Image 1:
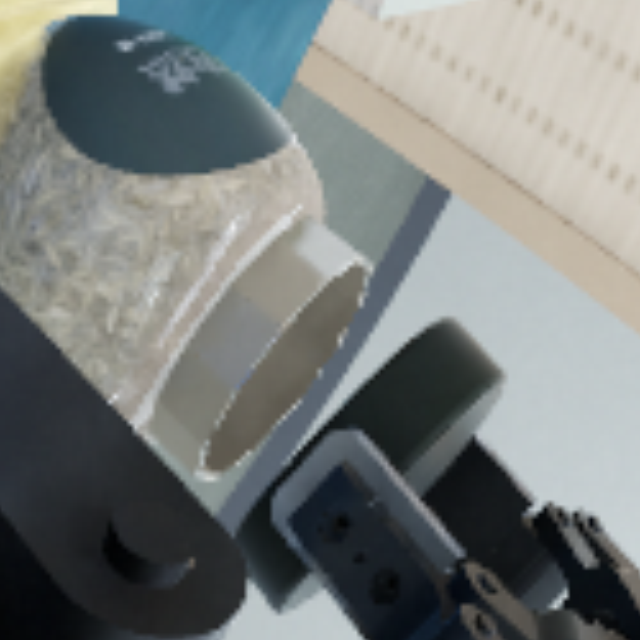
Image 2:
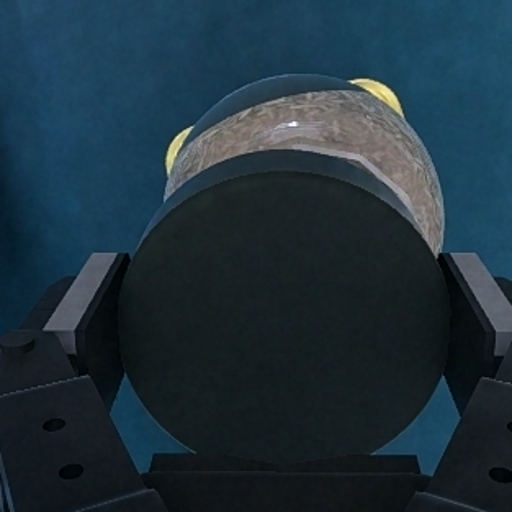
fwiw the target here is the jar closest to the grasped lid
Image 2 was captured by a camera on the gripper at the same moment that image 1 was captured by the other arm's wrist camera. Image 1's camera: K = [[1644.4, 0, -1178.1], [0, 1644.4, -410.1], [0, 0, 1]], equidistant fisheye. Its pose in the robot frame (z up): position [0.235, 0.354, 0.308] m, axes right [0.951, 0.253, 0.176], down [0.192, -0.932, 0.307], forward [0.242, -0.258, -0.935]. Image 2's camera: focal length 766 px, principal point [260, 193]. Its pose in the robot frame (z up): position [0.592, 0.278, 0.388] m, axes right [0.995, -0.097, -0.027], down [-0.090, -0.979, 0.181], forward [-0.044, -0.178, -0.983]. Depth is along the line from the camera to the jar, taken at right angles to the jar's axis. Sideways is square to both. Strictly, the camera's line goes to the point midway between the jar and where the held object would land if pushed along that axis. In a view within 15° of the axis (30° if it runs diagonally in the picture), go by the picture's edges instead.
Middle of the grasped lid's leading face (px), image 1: [343, 435]
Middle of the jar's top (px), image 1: [288, 371]
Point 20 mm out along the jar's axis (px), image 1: [350, 426]
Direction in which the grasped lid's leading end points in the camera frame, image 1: [-0.14, -0.42, 0.90]
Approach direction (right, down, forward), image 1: [-0.18, -0.31, 0.94]
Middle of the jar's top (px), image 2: [307, 262]
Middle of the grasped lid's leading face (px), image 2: [282, 292]
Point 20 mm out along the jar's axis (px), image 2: [311, 287]
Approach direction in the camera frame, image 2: [0.03, -0.18, 0.98]
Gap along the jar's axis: 21.0 mm
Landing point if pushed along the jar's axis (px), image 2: [282, 265]
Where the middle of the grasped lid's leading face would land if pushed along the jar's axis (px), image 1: [277, 376]
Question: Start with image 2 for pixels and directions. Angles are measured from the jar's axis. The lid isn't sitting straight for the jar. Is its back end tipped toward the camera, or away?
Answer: Away
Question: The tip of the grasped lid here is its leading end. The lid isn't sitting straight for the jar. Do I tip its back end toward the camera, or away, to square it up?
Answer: Toward
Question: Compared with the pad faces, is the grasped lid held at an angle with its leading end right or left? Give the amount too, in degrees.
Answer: 0°
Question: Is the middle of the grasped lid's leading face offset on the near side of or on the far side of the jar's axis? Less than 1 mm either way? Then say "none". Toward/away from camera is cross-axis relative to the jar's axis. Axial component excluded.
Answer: none
